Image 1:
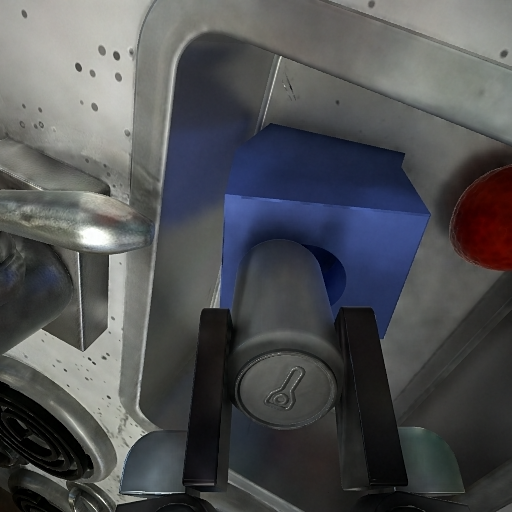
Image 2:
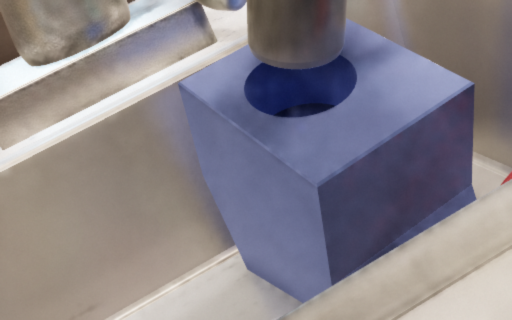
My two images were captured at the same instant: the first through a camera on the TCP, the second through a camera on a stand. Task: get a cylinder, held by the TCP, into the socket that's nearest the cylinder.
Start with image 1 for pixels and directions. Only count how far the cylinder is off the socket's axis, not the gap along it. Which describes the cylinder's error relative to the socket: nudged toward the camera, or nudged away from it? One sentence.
It's nudged toward the camera.

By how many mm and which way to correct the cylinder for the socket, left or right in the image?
7.4 mm right

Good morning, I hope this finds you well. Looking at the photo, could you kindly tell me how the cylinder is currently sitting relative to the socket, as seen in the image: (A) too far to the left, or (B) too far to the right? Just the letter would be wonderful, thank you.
A

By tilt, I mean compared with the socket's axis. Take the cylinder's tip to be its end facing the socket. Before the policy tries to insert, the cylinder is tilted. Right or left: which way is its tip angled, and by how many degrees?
Left, 2 degrees

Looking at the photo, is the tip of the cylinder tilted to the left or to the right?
To the left.

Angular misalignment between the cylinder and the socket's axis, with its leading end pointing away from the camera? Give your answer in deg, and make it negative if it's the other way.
9

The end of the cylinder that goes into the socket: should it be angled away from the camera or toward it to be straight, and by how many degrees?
Toward the camera, 9°
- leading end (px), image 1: x=278, y=275
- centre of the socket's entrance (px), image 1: x=299, y=282
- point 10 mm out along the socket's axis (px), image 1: x=301, y=301
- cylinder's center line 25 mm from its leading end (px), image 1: x=281, y=317
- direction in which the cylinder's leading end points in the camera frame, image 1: [0.02, -0.43, 0.90]
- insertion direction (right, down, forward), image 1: [0.05, -0.57, 0.82]
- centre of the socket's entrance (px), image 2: x=299, y=81
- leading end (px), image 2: x=296, y=47
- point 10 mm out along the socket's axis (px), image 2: x=295, y=53
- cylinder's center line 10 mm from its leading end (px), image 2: x=296, y=16
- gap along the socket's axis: 5.0 mm
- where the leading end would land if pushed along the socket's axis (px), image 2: x=298, y=60
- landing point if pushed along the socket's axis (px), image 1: x=278, y=266
